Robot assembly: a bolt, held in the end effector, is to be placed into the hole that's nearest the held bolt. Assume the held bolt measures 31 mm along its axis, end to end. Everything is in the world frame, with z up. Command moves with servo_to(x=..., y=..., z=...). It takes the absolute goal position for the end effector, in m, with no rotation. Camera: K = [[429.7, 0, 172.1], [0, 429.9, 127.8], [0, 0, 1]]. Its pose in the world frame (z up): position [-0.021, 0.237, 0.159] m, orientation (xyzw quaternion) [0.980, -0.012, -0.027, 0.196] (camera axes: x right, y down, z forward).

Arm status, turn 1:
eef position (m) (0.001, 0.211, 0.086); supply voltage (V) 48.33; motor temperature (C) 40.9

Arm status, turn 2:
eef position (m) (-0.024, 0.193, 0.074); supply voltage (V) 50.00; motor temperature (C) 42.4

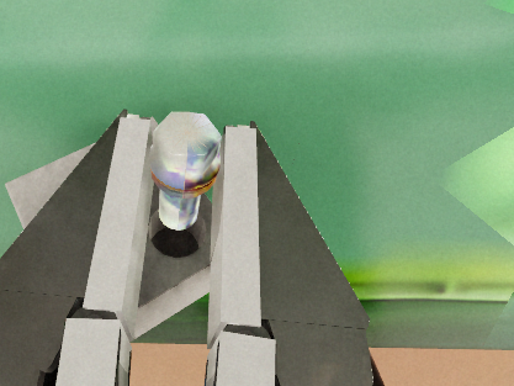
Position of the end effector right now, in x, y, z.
(-0.024, 0.193, 0.074)
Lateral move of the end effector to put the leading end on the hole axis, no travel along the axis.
servo_to(x=-0.024, y=0.193, z=0.074)
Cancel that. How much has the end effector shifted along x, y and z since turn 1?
(-0.025, -0.018, -0.012)
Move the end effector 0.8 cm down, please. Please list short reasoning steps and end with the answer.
Now at (-0.024, 0.193, 0.074)
Move by (0.000, 0.000, -0.008)
x: -0.024 + 0.000 = -0.024
y: 0.193 + 0.000 = 0.193
z: 0.074 - 0.008 = 0.066
So: servo_to(x=-0.024, y=0.193, z=0.066)
